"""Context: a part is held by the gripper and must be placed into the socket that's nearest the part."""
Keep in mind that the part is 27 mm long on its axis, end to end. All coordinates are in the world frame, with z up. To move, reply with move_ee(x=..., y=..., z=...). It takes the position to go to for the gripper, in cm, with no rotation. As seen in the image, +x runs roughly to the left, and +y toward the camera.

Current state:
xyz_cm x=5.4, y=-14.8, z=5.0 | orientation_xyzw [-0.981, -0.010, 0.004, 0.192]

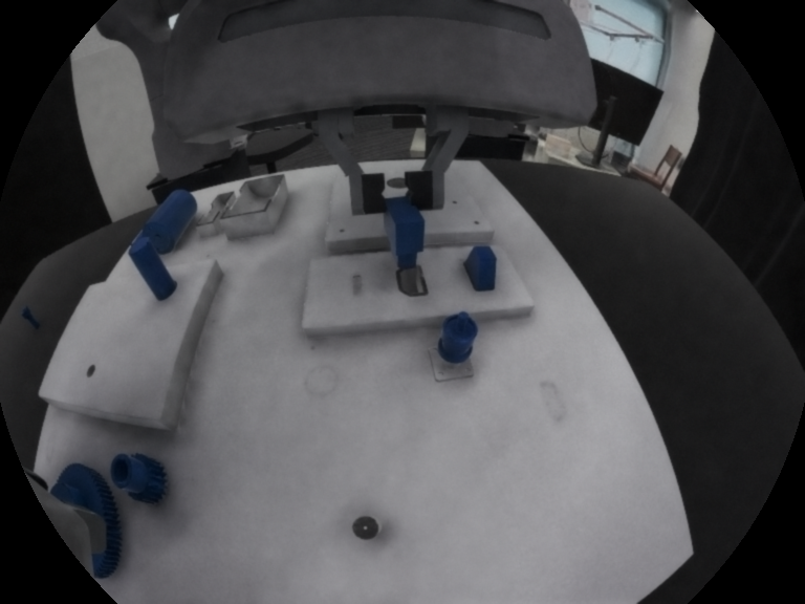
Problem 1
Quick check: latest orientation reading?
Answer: [-0.981, -0.010, 0.004, 0.192]

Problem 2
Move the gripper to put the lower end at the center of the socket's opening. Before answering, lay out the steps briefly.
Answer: Now at x=5.4, y=-14.8, z=5.0
Move by x=-0.5, y=0.1, z=-1.5
x: 5.4 - 0.5 = 4.9
y: -14.8 + 0.1 = -14.7
z: 5.0 - 1.5 = 3.5
Answer: move_ee(x=4.9, y=-14.7, z=3.5)
